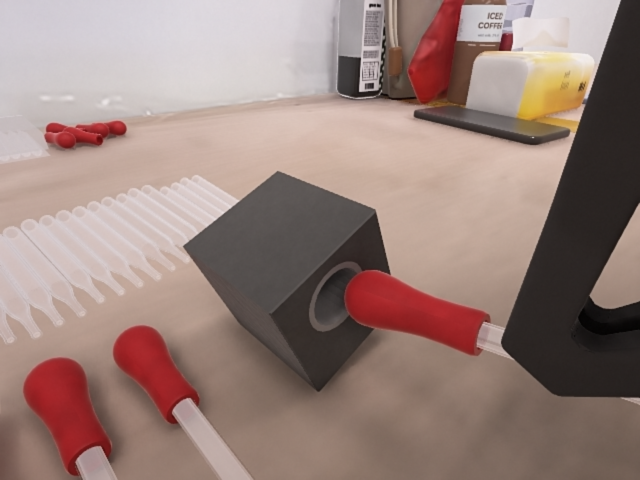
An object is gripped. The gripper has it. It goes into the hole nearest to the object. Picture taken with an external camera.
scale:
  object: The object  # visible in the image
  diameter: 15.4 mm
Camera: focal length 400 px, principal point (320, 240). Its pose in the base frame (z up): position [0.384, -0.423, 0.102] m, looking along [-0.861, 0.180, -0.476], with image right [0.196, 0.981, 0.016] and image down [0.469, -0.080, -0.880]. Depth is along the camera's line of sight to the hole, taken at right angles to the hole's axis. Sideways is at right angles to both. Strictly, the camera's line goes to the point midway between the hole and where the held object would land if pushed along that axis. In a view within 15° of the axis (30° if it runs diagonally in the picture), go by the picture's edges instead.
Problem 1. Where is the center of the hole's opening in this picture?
(337, 296)
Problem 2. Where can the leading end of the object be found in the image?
(350, 290)
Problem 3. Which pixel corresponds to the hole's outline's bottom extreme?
(321, 324)
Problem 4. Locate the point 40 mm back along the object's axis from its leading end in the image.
(493, 338)
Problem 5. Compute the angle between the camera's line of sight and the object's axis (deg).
57°
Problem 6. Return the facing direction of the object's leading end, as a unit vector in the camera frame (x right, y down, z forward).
[-0.76, -0.19, 0.63]
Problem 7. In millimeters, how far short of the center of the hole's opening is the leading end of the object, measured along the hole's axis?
1 mm
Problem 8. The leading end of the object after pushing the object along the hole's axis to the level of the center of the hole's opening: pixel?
(346, 288)
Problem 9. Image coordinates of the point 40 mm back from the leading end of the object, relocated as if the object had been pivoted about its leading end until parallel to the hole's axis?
(481, 368)
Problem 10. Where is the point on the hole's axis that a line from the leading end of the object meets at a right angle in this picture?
(341, 299)
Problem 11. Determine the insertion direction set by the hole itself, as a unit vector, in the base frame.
[-0.85, -0.53, 0.00]
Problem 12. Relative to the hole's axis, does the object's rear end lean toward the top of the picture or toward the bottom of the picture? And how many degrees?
up, 10°
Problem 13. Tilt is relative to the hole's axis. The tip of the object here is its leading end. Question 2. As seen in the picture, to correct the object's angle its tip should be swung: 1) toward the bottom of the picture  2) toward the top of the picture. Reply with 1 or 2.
2
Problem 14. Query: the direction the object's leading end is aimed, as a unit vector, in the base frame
[-0.78, -0.61, -0.14]
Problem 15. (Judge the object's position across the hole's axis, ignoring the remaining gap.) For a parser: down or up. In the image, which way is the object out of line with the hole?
up
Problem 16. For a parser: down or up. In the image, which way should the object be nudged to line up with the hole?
down
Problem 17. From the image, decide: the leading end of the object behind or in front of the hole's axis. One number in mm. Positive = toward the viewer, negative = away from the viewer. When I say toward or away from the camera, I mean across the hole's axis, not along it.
-2
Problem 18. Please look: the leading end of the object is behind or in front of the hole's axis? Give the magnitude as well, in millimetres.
behind, 2 mm
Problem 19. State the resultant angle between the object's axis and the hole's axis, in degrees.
10°
